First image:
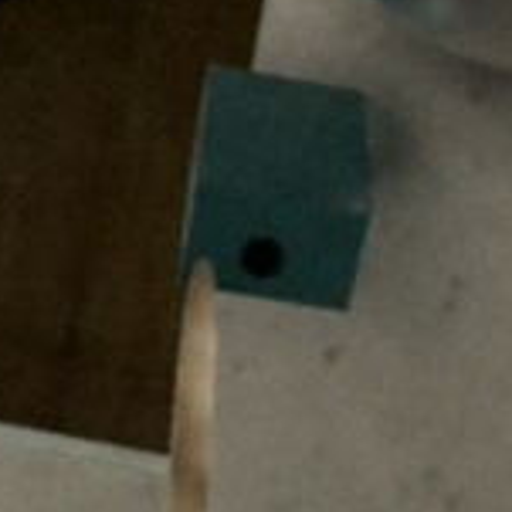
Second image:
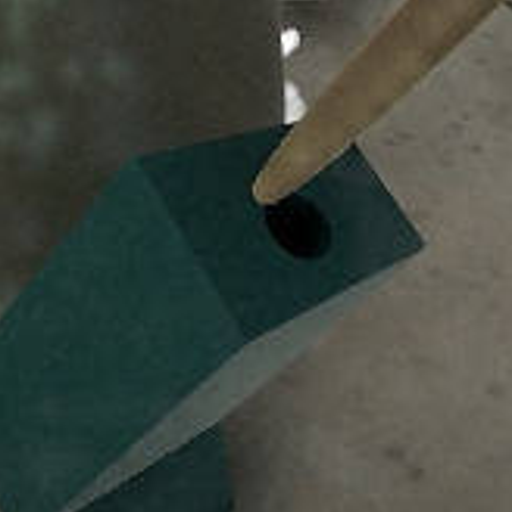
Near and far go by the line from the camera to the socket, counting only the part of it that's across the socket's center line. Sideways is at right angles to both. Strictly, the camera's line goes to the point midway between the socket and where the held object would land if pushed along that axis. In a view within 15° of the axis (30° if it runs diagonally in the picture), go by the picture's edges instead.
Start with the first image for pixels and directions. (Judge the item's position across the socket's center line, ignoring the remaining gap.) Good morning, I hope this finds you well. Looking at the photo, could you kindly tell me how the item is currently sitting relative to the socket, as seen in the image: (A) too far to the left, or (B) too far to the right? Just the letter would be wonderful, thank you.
A

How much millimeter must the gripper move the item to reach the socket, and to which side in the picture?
9.8 mm to the right

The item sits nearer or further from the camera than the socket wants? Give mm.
Nearer, 2.5 mm.

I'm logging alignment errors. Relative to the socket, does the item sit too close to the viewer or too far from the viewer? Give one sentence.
It sits too close to the viewer.

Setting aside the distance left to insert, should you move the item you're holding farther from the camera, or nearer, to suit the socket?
Farther
